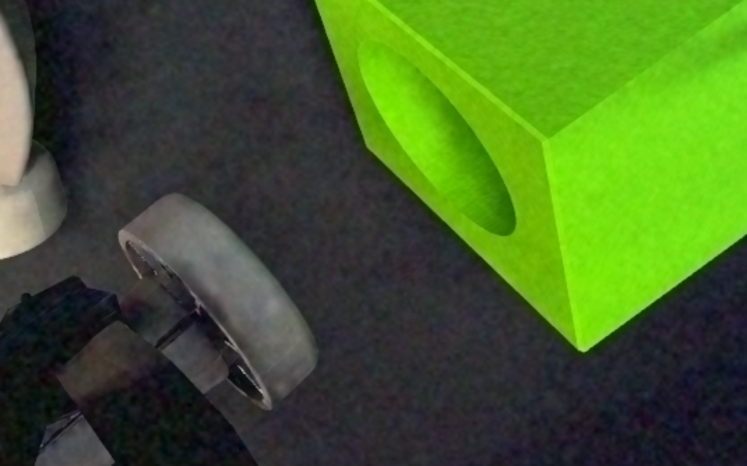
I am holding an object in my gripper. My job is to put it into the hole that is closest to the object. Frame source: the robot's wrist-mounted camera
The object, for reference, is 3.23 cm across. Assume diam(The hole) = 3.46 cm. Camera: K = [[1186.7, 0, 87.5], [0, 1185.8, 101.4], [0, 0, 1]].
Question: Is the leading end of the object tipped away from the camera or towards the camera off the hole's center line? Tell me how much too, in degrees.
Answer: away, 7°

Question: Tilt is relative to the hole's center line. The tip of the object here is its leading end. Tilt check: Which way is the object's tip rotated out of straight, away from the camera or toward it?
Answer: The tip is rotated 7° away from the camera.

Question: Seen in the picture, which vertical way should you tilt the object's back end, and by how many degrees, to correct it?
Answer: Up, 5°

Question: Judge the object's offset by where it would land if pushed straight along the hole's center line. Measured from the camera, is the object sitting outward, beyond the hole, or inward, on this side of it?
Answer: Inward

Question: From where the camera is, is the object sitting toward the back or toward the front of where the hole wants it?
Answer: front

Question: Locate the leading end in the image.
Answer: (244, 274)

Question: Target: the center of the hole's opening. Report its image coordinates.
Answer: (432, 138)

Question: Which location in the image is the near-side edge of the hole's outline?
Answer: (462, 116)

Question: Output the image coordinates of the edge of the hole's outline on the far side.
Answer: (408, 155)

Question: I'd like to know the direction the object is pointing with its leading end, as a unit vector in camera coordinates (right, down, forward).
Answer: [0.76, -0.61, 0.20]

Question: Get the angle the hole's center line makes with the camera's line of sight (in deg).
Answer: 74°

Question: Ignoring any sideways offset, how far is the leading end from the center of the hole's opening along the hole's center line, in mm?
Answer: 34.2 mm

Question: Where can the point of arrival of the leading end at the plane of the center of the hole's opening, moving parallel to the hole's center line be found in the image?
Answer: (437, 138)

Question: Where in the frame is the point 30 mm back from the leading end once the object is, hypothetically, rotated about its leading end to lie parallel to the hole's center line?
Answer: (71, 397)
